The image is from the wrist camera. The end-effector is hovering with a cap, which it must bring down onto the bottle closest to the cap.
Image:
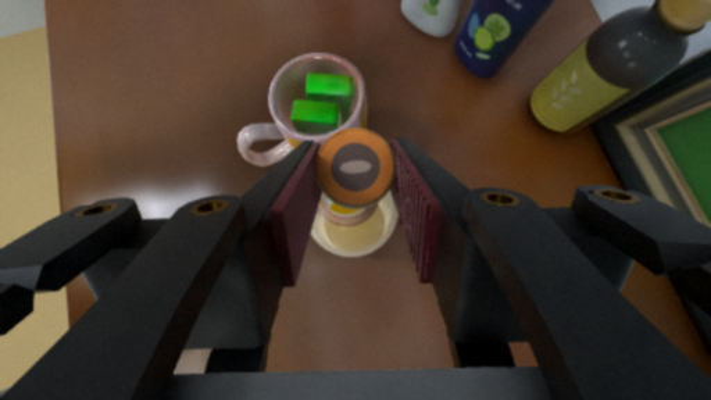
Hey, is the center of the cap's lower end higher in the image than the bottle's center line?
yes
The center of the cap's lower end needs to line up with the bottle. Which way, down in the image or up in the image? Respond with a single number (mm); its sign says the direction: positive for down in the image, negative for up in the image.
+3.3
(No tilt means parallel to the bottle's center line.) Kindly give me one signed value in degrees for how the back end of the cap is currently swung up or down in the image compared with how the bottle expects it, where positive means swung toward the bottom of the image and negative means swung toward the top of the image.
+7°
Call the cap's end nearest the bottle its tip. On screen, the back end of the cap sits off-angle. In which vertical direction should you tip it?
Up
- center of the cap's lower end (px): (355, 172)
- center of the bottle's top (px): (347, 192)
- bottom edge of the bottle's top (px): (346, 224)
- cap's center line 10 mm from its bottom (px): (355, 168)
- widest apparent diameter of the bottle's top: 63 px
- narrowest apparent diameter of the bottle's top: 60 px
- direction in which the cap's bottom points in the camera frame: [0.01, 0.06, 1.00]
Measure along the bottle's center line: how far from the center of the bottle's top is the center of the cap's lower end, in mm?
Can't tell exactly from nearly end-on: about 18 to 33 mm. A look from the side would settle it.
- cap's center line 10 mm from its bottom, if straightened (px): (355, 165)
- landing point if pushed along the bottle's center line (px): (357, 186)
